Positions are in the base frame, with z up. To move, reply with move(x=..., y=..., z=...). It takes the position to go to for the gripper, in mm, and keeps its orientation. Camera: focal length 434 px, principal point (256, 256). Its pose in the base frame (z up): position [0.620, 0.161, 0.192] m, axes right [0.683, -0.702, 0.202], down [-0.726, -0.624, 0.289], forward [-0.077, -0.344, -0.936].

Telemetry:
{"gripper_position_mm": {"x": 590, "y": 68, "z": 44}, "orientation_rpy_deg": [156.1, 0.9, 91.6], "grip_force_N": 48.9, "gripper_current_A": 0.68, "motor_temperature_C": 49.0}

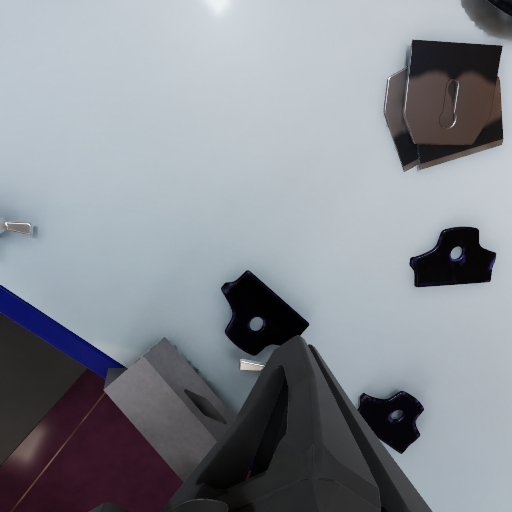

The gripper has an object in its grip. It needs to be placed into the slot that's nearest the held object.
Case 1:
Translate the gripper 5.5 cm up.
move(x=590, y=68, z=99)
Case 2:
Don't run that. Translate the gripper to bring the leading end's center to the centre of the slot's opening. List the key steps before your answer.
Now at {"x": 590, "y": 68, "z": 44}
Move by {"x": -26, "y": 3, "z": -10}
x: 590 - 26 = 564
y: 68 + 3 = 71
z: 44 - 10 = 34
Answer: move(x=564, y=71, z=34)
